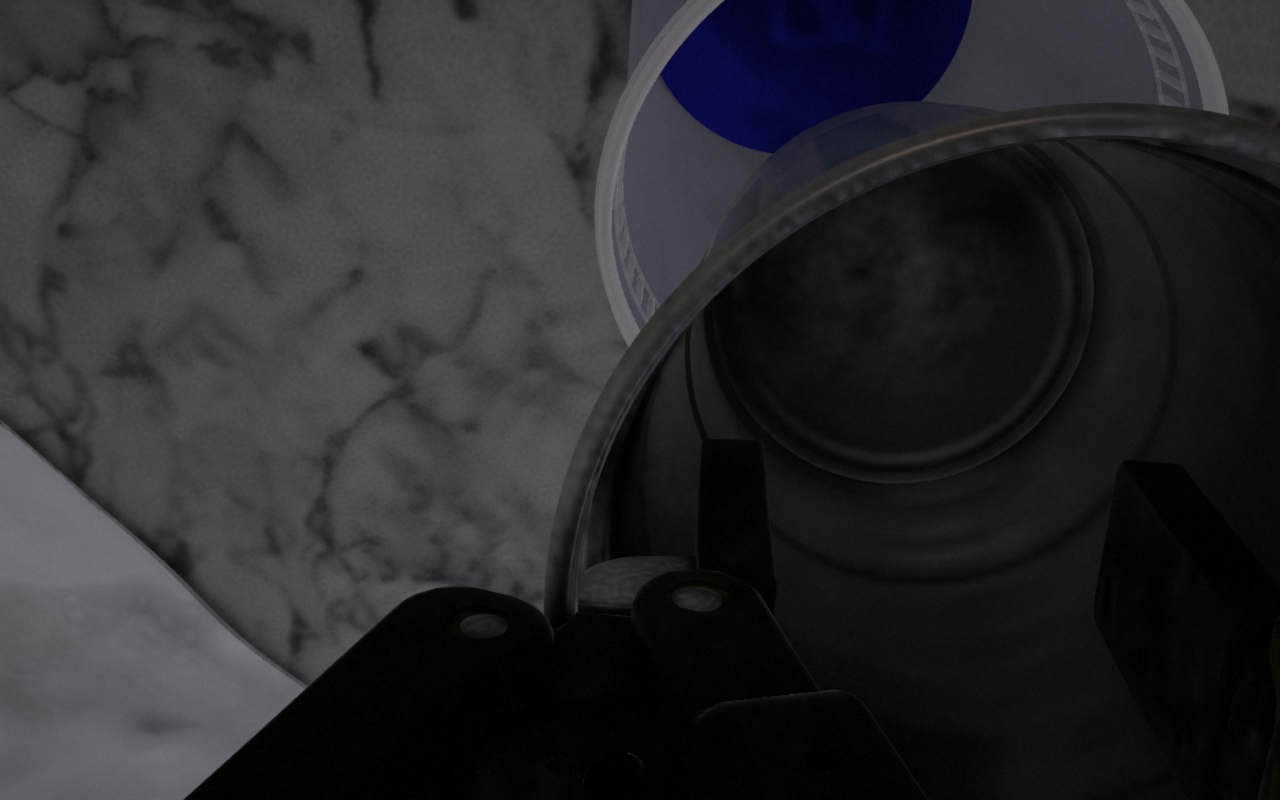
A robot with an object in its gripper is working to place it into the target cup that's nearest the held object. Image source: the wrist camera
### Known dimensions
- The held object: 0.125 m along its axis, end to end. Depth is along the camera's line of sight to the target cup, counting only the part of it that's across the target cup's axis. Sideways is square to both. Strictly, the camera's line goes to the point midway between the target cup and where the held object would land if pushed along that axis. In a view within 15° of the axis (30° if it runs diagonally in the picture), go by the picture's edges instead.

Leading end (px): (900, 299)
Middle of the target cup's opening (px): (915, 222)
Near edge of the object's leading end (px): (818, 127)
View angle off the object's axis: 17°
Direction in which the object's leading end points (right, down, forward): [0.04, -0.33, 0.94]
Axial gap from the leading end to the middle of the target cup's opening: 20.5 mm
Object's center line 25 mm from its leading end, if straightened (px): (933, 377)
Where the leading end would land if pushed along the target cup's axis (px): (876, 244)

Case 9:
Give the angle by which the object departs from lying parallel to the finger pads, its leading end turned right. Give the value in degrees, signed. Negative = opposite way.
+1

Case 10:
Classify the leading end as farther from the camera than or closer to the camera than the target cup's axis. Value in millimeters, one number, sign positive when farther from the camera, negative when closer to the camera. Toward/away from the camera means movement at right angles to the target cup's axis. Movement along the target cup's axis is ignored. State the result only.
+0.6

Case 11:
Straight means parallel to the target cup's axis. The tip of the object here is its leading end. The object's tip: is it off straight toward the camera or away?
Away, by 15°.

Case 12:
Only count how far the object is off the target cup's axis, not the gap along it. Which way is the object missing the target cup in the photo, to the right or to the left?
It's missing it to the left.

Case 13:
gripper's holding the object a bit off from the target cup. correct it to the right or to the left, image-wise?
to the right
